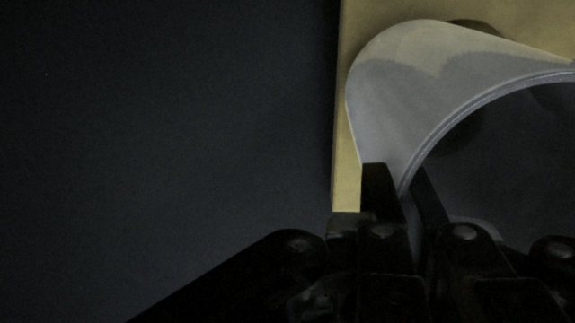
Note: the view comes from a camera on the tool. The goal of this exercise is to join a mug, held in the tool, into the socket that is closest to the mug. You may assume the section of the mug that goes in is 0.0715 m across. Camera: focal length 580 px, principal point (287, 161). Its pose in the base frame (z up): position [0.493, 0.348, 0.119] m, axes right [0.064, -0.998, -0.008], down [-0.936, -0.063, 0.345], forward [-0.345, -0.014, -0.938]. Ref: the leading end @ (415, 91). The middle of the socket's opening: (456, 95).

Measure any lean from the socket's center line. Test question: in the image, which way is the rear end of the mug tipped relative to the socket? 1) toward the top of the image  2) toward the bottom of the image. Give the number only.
2

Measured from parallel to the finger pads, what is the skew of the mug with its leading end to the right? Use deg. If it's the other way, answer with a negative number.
-4

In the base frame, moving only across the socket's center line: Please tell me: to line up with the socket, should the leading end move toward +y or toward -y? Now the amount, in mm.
-y, 21.1 mm

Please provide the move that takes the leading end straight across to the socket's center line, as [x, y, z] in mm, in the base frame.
[-1.9, -21.1, 0.0]

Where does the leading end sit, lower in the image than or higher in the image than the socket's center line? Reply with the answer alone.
Higher

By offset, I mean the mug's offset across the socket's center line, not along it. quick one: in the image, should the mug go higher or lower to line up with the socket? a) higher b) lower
b

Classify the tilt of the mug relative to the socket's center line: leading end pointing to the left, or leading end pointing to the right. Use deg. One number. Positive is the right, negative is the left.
-4

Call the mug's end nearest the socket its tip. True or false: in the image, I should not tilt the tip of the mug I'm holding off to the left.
True

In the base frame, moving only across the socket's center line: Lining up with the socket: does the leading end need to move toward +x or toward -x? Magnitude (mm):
-x, 1.9 mm

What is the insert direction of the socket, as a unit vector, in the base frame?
[0.00, 0.00, -1.00]

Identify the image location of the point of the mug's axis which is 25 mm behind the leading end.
(430, 107)

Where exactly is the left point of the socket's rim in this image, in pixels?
(380, 95)

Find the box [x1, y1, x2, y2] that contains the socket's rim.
[381, 19, 532, 165]

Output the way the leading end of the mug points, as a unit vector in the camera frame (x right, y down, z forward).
[-0.06, -0.39, 0.92]

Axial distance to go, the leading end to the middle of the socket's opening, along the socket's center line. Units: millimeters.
4.8 mm

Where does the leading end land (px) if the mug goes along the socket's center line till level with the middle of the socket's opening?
(413, 89)

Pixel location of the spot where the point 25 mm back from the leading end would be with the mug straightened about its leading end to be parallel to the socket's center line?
(427, 104)

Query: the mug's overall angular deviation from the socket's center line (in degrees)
5°
